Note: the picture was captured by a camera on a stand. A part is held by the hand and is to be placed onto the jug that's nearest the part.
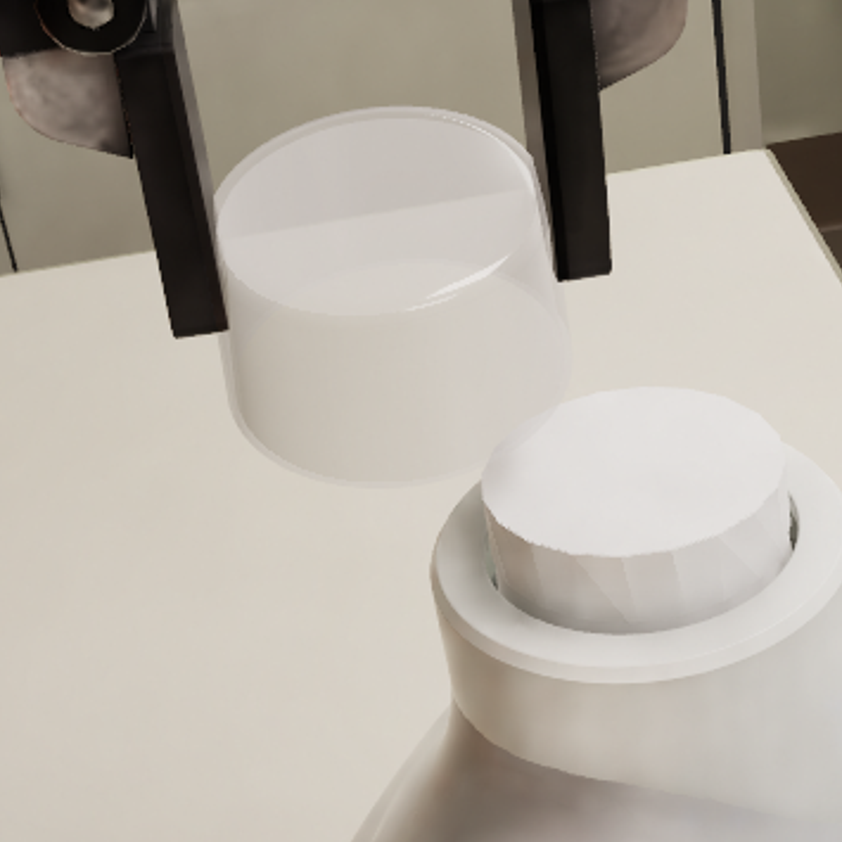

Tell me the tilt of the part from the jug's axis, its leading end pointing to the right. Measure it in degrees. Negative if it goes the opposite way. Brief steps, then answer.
Leading end at (401, 368)
20 mm back along its center line: (383, 245)
If it were straight, that would be at (378, 232)
The difference has a component of 4.2 px to the right
At about 8.04 px/mm, that's 4.2 / 8.04 = 0.5 mm
Its top leans asin(0.5 / 20) = 1° that way, so its leading end points to the left
Final answer: -1

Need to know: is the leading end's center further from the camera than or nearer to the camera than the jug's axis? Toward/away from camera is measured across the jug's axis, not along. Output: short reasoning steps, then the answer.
Leading end at (401, 368), jug at (632, 465)
Gap along the axis ≈ 13.6 mm
Pushed straight on, it lands at (415, 455)
Its miss has a component of 39.8 px further from the camera
Scale that way ≈ 4.09 px/mm
Offset = 39.8 / 4.09 = 9.7 mm
Final answer: Further

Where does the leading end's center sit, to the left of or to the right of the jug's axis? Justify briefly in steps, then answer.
Leading end at (401, 368), jug at (632, 465)
Gap along the axis ≈ 13.6 mm
Pushed straight on, it lands at (415, 455)
Its miss has a component of 212.9 px to the left
Scale that way ≈ 7.58 px/mm
Offset = 212.9 / 7.58 = 28.1 mm
Final answer: Left

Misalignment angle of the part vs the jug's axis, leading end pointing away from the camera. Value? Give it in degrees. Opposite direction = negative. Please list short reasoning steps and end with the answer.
Leading end at (401, 368)
20 mm back along its center line: (383, 245)
If it were straight, that would be at (378, 232)
The difference has a component of 12.0 px nearer to the camera
At about 3.61 px/mm, that's 12.0 / 3.61 = 3.3 mm
Its top leans asin(3.3 / 20) = 9° that way, so its leading end points further from the camera
Final answer: +9
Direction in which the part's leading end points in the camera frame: [0.03, 0.75, 0.66]
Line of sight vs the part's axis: 50 degrees
